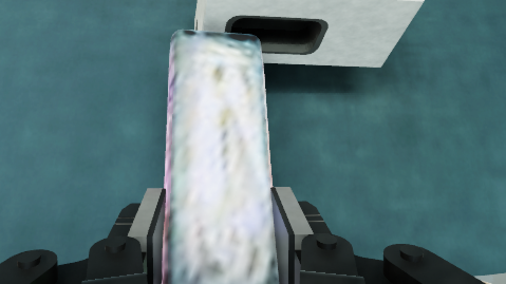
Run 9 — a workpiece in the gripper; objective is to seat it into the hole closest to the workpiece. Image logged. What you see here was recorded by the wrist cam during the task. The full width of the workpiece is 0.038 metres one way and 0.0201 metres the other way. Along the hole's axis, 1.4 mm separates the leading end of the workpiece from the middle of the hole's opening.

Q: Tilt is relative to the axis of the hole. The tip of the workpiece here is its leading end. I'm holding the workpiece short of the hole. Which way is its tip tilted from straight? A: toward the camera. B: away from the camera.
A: A
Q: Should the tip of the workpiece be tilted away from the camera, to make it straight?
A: Yes
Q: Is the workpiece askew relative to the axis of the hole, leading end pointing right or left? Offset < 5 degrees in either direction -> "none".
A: none
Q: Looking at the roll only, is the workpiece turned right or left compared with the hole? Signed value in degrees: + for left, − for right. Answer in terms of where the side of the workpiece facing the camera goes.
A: -1
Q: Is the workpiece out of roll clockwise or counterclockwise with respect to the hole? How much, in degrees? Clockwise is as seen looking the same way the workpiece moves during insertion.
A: Clockwise, 1 degree
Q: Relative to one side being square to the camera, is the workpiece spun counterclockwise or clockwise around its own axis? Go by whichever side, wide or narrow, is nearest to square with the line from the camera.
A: Clockwise
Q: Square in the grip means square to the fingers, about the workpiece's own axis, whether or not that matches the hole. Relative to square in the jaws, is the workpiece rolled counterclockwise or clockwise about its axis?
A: Clockwise
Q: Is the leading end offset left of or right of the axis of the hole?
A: Left
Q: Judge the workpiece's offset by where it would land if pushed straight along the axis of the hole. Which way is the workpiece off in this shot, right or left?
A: It's off to the left.
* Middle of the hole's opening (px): (274, 36)
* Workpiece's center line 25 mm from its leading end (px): (215, 90)
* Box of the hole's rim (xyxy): [227, 17, 324, 53]
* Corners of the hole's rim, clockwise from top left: (233, 17), (324, 21), (311, 53), (227, 49)
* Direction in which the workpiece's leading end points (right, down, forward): [-0.03, -0.81, 0.59]
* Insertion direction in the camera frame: [-0.04, -0.78, 0.63]
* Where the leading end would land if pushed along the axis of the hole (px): (213, 38)
